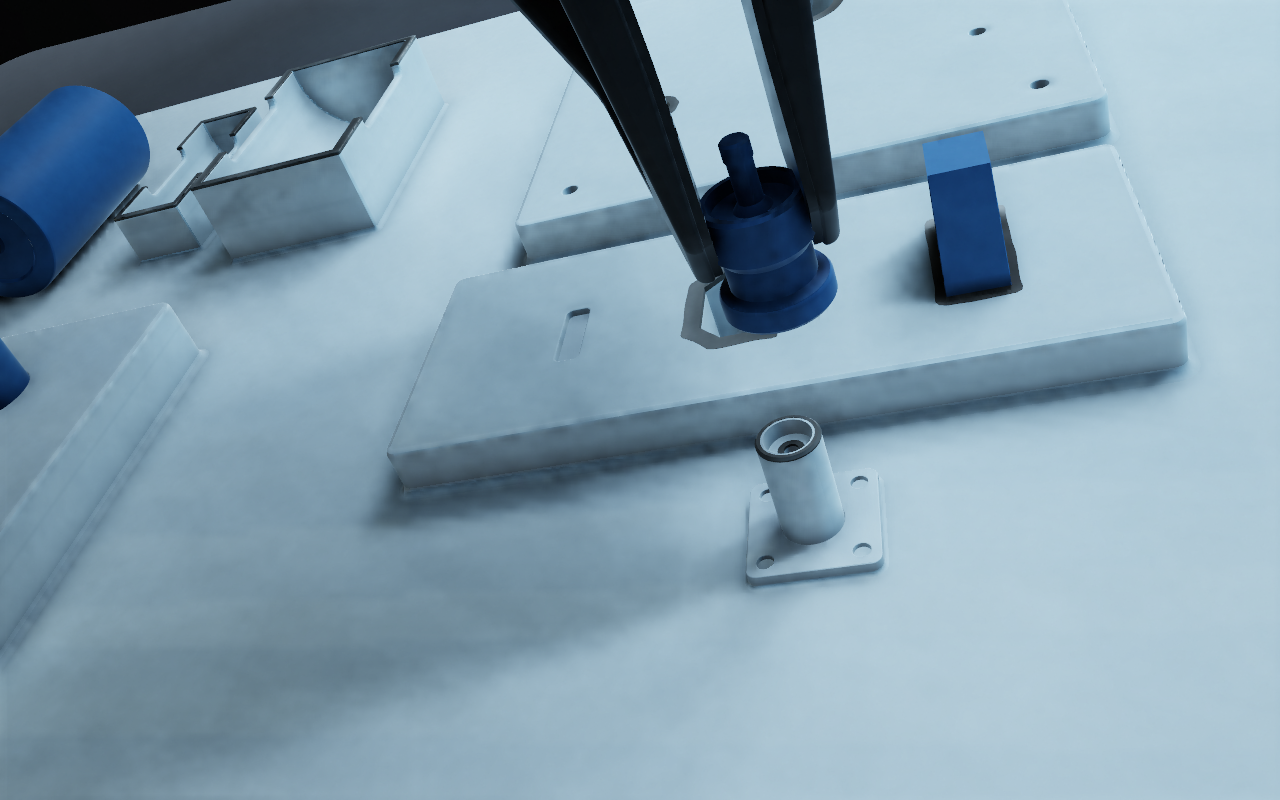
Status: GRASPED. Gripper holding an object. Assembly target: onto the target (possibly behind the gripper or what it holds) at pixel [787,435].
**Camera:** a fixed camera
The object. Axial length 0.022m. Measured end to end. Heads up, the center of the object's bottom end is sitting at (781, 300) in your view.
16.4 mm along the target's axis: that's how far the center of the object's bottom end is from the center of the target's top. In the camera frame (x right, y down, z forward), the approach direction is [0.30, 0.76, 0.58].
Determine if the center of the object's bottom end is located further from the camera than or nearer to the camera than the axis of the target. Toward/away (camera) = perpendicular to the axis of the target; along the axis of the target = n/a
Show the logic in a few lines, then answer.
Lower end at (781, 300), target at (787, 435)
Gap along the axis ≈ 16.4 mm
Pushed straight on, it lands at (810, 405)
Its miss has a component of 22.4 px further from the camera
Scale that way ≈ 5.03 px/mm
Offset = 22.4 / 5.03 = 4.5 mm
=> Further
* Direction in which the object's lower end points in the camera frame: [0.31, 0.75, 0.58]
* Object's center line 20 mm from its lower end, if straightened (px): (739, 151)
